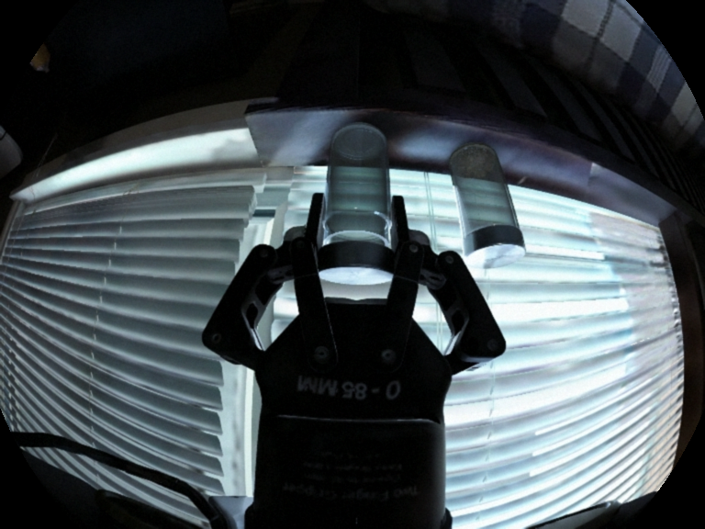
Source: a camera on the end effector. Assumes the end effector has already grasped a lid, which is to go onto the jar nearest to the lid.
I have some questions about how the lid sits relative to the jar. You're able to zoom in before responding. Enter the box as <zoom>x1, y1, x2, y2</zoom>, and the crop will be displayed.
<zoom>300, 180, 410, 290</zoom>
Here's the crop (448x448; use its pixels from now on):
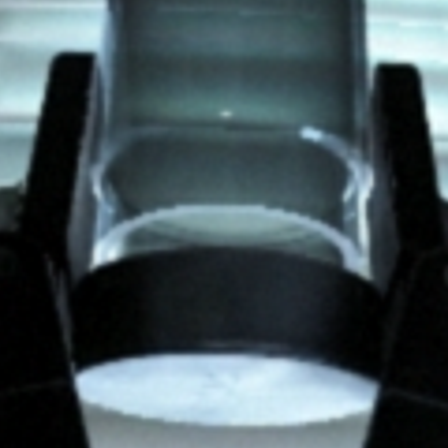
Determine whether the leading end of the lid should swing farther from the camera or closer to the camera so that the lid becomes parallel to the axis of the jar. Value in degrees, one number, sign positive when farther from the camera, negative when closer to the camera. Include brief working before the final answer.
If it were straight, the lid would be seen about 67° from end-on
It's seen about 72° from end-on
Its rear end leans 72 - 67 = 5° farther from the camera, so its leading end points closer to the camera
=> 5
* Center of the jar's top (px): (227, 266)
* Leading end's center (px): (228, 301)
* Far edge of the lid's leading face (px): (227, 344)
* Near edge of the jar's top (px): (229, 203)
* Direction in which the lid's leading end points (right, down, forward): [0.04, -0.96, 0.27]
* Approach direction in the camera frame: [0.04, -0.94, 0.35]
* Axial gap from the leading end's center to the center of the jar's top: 5.1 mm
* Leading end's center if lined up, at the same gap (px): (226, 299)
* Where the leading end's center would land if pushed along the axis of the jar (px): (229, 269)
